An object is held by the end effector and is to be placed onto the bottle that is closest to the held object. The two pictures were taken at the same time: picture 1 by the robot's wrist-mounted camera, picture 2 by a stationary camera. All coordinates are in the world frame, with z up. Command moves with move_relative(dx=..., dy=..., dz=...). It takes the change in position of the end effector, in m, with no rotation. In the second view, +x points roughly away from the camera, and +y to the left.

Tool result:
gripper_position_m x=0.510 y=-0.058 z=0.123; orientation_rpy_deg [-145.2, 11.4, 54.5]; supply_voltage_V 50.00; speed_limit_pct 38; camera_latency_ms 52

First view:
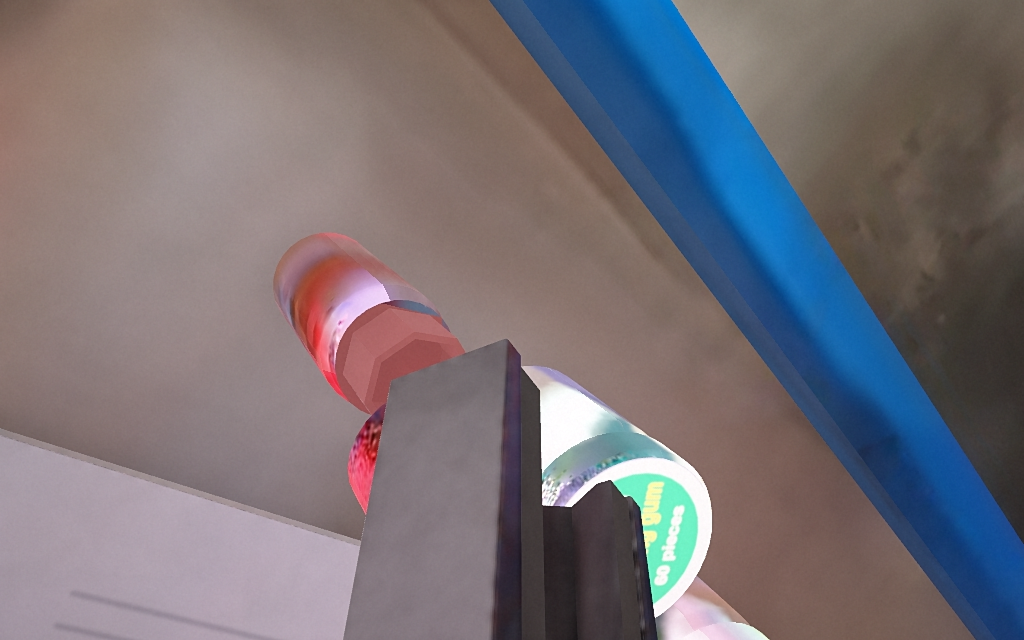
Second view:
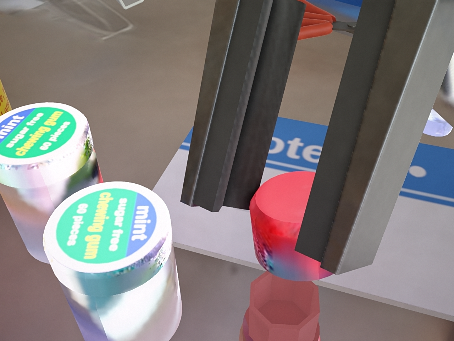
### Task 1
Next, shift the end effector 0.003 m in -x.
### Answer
move_relative(dx=-0.003, dy=0.000, dz=0.000)
